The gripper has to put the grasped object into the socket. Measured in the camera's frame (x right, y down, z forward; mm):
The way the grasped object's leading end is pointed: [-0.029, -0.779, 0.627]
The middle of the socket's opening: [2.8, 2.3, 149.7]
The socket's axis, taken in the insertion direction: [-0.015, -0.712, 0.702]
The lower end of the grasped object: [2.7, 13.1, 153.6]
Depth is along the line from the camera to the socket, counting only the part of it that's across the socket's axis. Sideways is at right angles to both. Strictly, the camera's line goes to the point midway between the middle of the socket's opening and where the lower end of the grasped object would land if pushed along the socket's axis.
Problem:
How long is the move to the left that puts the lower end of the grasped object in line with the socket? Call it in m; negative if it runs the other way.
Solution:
-0.0006

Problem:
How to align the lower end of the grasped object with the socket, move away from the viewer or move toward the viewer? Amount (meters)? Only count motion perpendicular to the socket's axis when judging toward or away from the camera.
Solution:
0.0104 m toward

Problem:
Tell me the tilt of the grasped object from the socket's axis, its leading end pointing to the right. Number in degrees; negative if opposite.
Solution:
-1

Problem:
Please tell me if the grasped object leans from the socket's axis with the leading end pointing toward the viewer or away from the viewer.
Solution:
toward
